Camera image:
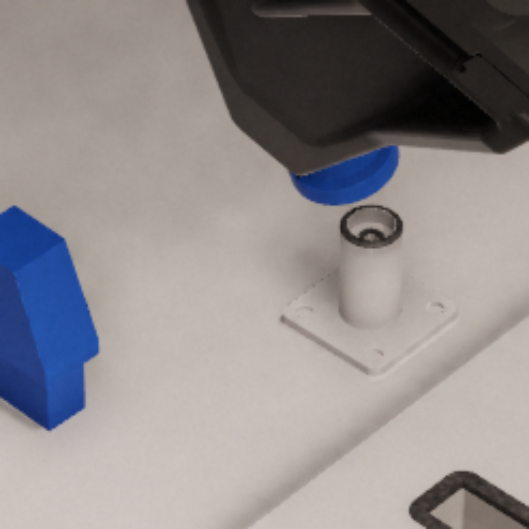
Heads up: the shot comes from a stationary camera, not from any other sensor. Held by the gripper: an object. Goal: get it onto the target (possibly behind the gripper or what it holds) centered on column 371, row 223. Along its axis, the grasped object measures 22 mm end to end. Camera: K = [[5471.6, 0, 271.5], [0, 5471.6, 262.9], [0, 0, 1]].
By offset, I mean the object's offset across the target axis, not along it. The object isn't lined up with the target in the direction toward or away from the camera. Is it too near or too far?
Too near

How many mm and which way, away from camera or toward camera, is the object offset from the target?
4.0 mm toward the camera.

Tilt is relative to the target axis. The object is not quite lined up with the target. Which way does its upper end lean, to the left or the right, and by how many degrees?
To the left, 13.4°

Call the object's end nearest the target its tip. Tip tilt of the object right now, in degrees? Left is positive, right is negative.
-13.4°

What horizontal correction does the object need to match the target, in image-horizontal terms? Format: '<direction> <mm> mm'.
right 3.5 mm

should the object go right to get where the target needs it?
yes

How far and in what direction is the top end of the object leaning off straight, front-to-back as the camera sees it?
7.9° toward the camera

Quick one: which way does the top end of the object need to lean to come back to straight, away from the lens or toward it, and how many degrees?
Away from the lens, 7.9°

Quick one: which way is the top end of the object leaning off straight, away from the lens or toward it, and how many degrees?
Toward the lens, 7.9°
